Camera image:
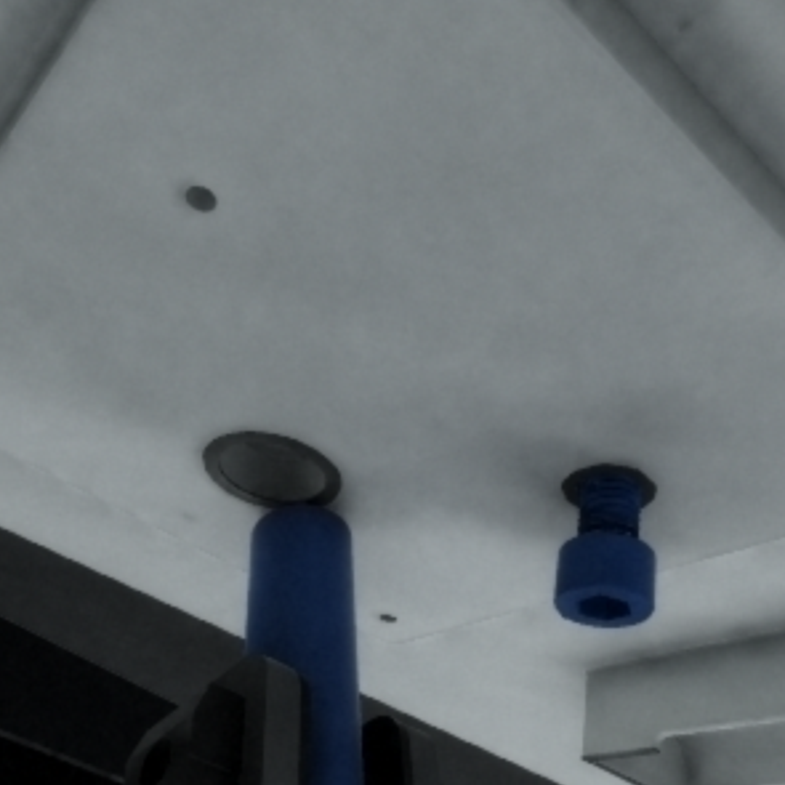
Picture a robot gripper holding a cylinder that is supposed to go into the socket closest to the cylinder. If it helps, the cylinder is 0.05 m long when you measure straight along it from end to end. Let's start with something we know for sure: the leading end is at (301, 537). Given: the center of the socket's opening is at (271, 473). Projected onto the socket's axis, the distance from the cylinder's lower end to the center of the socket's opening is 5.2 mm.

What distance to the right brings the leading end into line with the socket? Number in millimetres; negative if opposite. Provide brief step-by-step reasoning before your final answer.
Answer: Leading end at (301, 537), socket at (271, 473)
Gap along the axis ≈ 5.2 mm
Pushed straight in, it lands at (307, 509)
Its miss has a component of 42.8 px to the right
Scale that way ≈ 6.39 px/mm
Offset = 42.8 / 6.39 = 6.7 mm
Final answer: -6.7
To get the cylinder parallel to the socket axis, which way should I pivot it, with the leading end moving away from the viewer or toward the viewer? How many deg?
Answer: Toward, 17°
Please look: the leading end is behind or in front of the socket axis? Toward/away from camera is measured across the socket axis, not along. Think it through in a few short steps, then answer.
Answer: Leading end at (301, 537), socket at (271, 473)
Gap along the axis ≈ 5.2 mm
Pushed straight in, it lands at (307, 509)
Its miss has a component of 26.7 px away from the viewer
Scale that way ≈ 3.2 px/mm
Offset = 26.7 / 3.2 = 8.3 mm
Final answer: Behind
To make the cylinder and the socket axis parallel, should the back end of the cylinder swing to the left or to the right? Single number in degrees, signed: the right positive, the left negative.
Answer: -9
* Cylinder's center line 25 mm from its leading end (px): (302, 666)
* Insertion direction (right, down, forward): [0.18, -0.87, 0.45]
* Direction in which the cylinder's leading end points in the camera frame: [-0.02, -0.73, 0.68]
